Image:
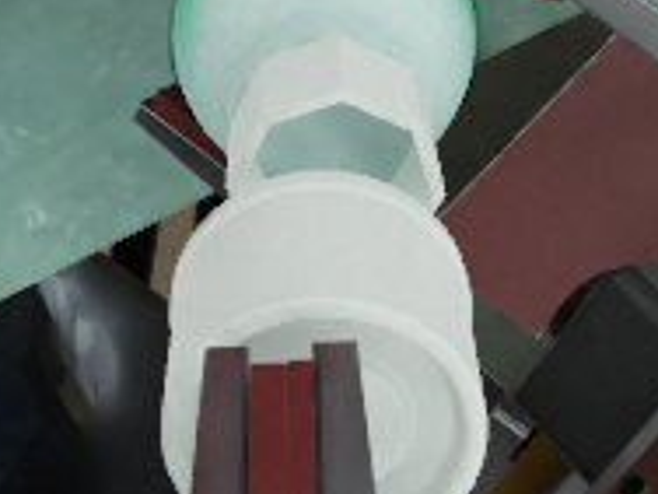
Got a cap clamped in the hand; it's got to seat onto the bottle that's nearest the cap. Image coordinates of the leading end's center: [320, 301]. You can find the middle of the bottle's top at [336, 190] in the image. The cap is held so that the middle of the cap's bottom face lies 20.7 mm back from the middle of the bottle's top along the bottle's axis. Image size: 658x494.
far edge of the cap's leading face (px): [329, 423]
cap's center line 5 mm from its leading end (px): [321, 325]
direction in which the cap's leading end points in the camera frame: [-0.02, -0.45, 0.89]
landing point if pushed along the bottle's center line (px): [315, 205]
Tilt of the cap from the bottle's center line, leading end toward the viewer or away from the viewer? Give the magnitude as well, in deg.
away, 4°
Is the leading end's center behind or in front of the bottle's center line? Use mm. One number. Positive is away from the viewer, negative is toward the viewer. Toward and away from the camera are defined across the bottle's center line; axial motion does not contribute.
2
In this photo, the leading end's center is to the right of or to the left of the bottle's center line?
left
